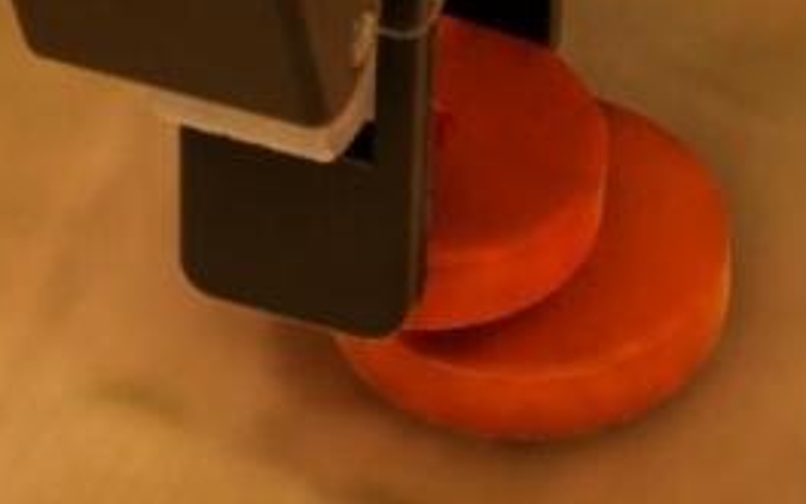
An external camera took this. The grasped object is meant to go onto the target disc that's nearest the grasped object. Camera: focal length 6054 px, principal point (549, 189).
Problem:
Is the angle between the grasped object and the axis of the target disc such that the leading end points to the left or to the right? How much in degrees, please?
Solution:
6° left
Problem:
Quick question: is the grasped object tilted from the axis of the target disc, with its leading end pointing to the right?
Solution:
no
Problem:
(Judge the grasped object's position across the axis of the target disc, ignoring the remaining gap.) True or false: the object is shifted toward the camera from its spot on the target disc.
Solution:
True
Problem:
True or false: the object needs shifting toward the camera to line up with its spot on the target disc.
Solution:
False
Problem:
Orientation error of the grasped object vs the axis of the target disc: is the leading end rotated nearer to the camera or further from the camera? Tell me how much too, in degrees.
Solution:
4° nearer
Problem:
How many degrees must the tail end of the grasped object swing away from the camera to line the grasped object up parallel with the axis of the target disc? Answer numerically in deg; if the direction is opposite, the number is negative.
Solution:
-4
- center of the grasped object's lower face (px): (404, 201)
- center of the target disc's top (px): (526, 226)
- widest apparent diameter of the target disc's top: 405 px
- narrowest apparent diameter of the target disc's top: 288 px
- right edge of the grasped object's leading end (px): (599, 211)
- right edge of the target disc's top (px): (730, 220)
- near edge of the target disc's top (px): (531, 374)
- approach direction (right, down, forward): [0.01, 0.71, 0.71]
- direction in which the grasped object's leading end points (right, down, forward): [-0.09, 0.76, 0.65]
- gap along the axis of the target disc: 5.0 mm
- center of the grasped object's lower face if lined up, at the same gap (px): (525, 188)
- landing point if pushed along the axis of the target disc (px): (405, 239)
